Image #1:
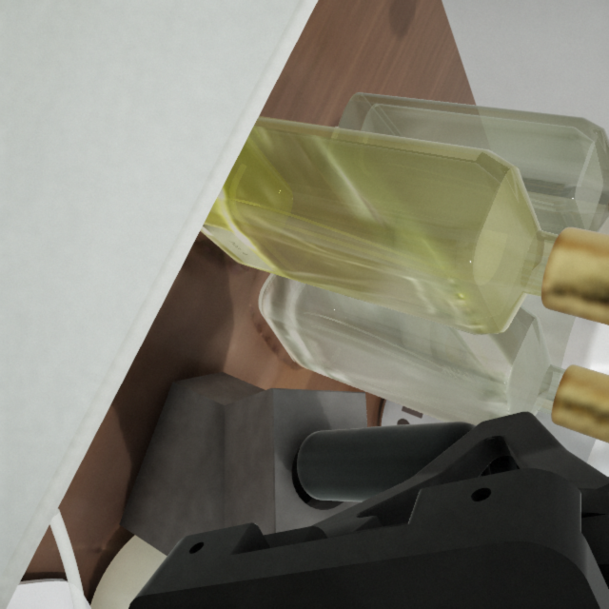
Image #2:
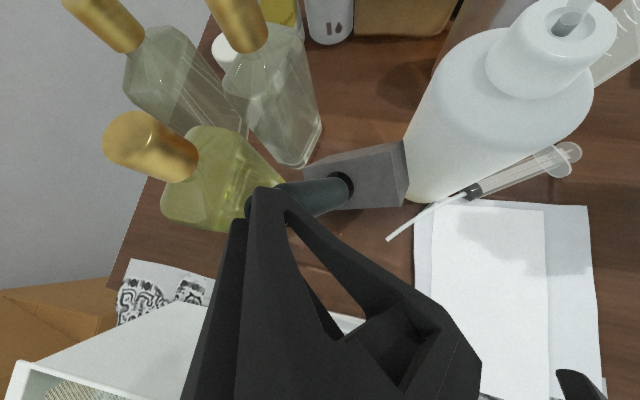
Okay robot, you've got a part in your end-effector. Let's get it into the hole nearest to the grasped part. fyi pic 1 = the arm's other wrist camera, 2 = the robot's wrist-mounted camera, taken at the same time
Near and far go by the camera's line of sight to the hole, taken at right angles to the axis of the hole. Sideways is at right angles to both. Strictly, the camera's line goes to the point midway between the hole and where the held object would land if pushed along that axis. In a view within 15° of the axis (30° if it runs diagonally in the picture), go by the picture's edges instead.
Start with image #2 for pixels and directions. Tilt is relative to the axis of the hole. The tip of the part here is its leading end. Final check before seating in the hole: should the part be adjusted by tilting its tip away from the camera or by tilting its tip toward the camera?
It should be adjusted by tilting its tip 9° toward the camera.

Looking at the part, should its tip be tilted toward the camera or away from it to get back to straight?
toward

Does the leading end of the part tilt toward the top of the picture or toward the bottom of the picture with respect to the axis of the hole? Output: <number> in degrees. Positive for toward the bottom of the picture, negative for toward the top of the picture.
11

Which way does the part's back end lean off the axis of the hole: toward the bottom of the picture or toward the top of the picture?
Up

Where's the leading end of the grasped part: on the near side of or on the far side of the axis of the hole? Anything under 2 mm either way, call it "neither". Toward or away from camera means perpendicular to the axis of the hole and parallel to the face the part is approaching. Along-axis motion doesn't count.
Far side

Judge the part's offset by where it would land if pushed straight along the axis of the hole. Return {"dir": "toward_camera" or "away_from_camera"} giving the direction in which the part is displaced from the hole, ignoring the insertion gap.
{"dir": "away_from_camera"}
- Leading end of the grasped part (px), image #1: (319, 465)
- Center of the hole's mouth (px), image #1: (323, 473)
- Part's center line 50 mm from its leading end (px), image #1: (432, 463)
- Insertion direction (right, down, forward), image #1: [-0.45, 0.26, 0.85]
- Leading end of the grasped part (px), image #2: (335, 192)
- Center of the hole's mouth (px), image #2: (338, 187)
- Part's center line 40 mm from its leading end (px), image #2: (307, 199)
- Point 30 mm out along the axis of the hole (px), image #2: (320, 202)
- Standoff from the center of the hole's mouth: 3 mm
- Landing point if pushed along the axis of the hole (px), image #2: (336, 191)
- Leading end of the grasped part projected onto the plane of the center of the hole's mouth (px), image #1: (316, 465)
